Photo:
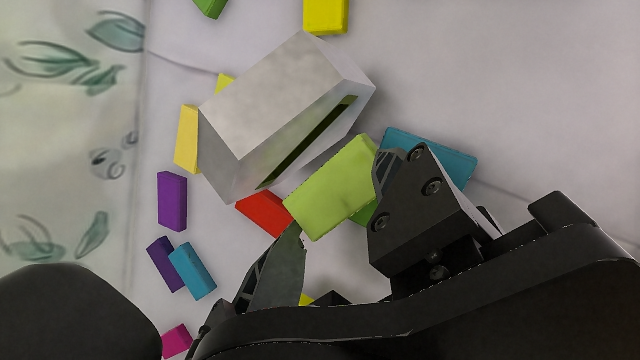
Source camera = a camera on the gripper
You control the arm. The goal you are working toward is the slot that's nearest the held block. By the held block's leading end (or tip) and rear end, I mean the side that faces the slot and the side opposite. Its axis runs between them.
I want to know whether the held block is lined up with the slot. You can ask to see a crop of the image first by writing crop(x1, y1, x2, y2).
crop(240, 10, 450, 220)
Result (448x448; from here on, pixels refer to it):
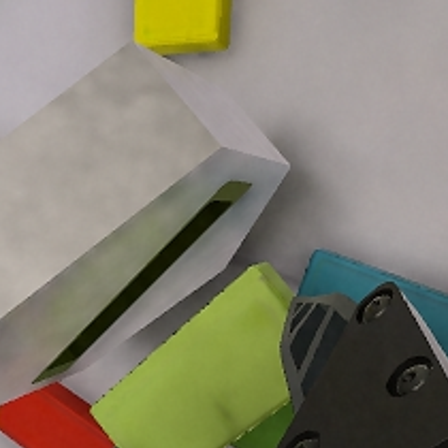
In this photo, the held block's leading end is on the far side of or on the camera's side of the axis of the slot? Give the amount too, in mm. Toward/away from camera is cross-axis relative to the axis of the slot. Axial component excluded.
Can't tell exactly from this view: somewhere between 4.0 mm to the camera's side and 7.0 mm to the far side. A closer look or another angle would help.
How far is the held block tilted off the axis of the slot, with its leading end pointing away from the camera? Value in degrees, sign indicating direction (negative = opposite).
-2
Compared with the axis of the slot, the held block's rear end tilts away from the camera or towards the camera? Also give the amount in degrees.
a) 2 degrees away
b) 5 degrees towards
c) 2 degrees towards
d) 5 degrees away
a
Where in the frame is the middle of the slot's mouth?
(134, 290)
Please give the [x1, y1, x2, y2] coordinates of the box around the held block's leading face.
[86, 258, 267, 409]
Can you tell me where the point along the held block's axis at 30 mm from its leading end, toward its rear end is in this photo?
(244, 429)
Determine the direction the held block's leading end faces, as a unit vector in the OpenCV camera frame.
[-0.62, -0.78, 0.08]
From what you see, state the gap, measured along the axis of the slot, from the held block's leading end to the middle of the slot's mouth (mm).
15.3 mm
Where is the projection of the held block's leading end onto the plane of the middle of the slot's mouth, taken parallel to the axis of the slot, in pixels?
(135, 293)
